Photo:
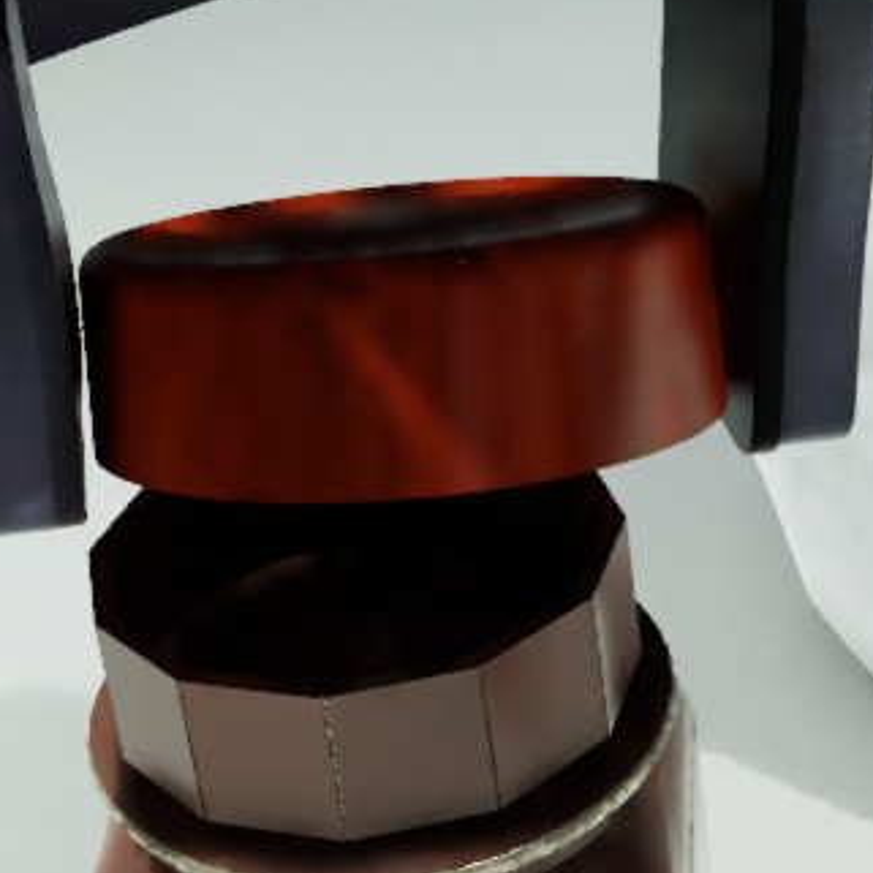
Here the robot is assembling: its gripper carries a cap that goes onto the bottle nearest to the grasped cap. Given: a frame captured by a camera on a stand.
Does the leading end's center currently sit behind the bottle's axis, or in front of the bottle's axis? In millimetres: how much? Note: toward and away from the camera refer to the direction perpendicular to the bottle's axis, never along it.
behind, 2.8 mm

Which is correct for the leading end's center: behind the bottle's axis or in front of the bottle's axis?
behind

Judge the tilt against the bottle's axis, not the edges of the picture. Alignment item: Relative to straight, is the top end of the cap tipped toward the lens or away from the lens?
The top end is tipped 13° away from the lens.

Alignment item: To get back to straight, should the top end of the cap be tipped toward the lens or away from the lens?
The top end should be tipped 13° toward the lens.

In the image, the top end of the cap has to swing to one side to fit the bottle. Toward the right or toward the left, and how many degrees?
Toward the left, 4°

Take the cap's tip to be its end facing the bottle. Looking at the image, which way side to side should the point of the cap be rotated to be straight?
Right
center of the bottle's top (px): [348, 532]
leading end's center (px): [404, 419]
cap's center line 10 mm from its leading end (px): [391, 279]
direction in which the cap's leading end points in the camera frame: [0.10, 0.99, 0.09]
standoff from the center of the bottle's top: 6.6 mm
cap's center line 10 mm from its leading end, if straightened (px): [383, 289]
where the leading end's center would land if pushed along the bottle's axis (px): [417, 502]
